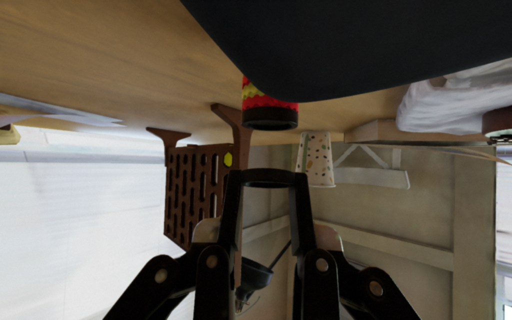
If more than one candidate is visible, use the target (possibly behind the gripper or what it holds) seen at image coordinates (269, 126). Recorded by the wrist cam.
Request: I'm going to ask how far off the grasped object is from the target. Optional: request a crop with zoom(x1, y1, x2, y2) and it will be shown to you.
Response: zoom(210, 100, 330, 220)
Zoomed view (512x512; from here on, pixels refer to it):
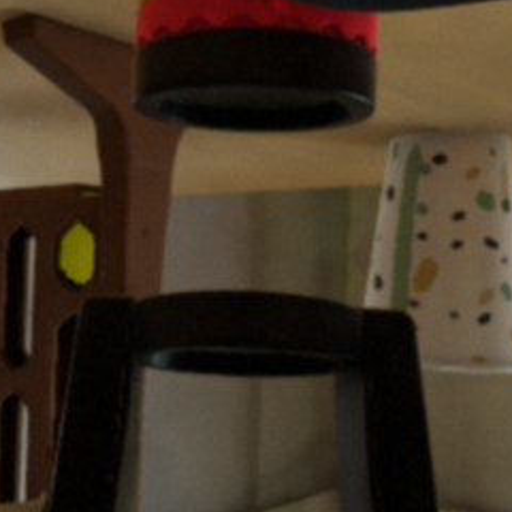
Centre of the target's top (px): (252, 113)
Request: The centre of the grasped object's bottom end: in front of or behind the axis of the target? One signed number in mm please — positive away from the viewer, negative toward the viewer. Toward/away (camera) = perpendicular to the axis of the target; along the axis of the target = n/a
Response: -2
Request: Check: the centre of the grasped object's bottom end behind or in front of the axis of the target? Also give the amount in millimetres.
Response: 2 mm in front
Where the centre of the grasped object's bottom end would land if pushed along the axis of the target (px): (250, 110)
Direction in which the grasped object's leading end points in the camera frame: [0.04, -0.97, 0.25]
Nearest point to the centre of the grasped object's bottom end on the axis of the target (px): (245, 314)
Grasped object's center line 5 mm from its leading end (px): (242, 353)
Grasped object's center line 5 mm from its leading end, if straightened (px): (242, 353)
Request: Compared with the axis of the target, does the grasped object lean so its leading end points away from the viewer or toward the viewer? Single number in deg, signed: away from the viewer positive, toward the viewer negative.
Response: +14
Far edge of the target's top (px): (251, 134)
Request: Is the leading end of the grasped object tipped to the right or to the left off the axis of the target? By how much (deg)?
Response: 0°
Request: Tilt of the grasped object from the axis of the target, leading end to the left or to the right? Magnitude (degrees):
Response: 0°
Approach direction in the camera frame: [0.04, -1.00, 0.02]
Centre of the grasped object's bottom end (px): (243, 315)
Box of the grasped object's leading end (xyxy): [125, 289, 364, 334]
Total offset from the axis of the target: 2 mm
